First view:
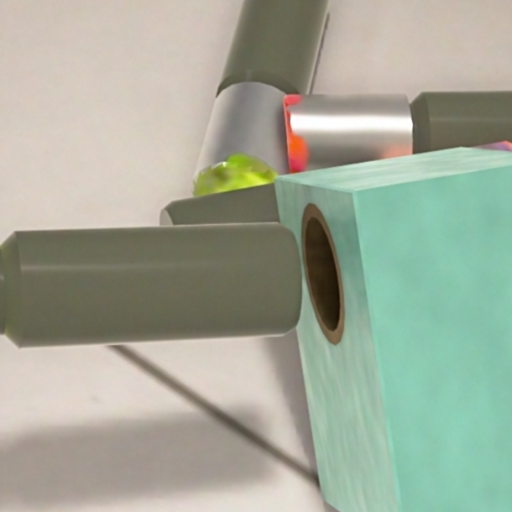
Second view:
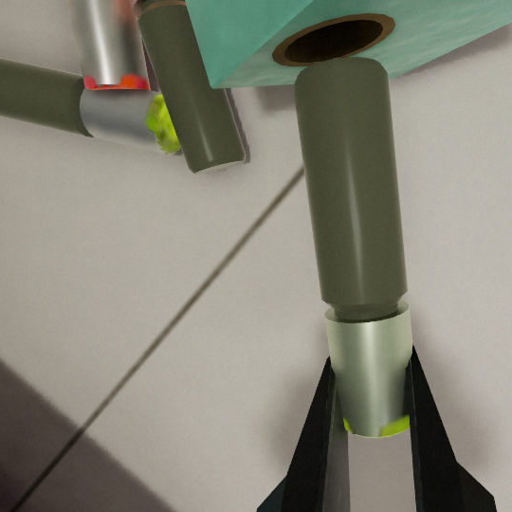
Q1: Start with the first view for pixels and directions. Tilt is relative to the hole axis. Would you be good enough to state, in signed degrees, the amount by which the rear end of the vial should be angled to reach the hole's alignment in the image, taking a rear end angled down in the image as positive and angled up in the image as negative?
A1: +7°
